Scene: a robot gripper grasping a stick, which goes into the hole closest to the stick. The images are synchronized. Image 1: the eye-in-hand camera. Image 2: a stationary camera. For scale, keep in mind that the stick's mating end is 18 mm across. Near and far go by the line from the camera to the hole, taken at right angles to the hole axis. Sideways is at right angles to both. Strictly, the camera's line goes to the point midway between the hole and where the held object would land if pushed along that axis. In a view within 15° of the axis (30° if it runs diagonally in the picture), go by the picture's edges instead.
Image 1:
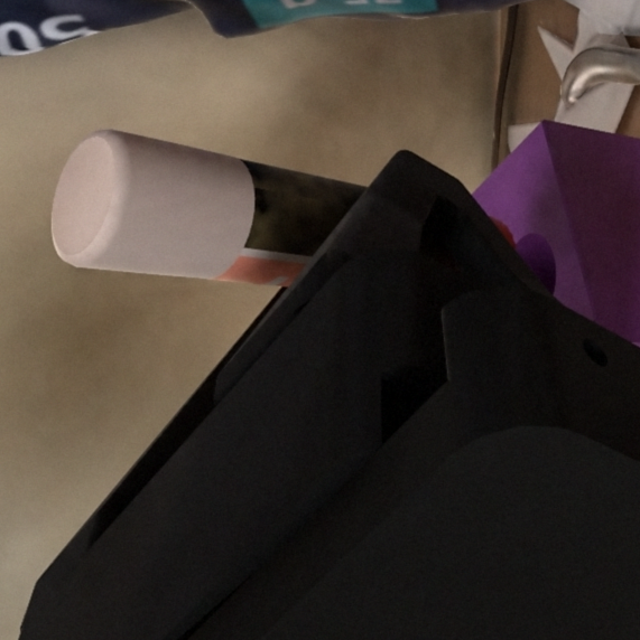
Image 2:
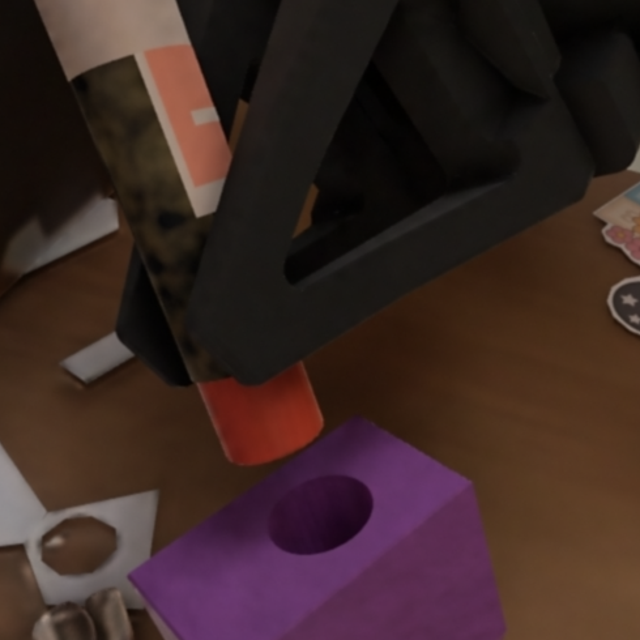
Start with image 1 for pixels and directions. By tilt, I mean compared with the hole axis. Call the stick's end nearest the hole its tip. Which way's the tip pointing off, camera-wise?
Away from the camera.
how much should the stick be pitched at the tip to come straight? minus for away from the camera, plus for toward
+18°
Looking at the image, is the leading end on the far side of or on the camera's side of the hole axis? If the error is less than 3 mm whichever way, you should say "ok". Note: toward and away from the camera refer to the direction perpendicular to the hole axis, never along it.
camera's side
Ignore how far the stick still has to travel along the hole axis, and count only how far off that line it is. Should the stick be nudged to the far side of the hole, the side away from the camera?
Yes
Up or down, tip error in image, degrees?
Down 2°
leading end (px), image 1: [486, 258]
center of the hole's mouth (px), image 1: [529, 277]
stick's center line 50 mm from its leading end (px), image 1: [282, 226]
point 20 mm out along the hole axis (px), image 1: [447, 271]
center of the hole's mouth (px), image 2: [320, 513]
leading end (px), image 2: [277, 443]
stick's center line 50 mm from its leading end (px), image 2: [162, 146]
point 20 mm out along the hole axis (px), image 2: [285, 424]
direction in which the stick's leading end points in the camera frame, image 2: [0.30, 0.91, 0.28]
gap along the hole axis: 14 mm
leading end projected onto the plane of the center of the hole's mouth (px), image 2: [300, 502]
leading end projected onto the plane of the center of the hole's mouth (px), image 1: [542, 263]
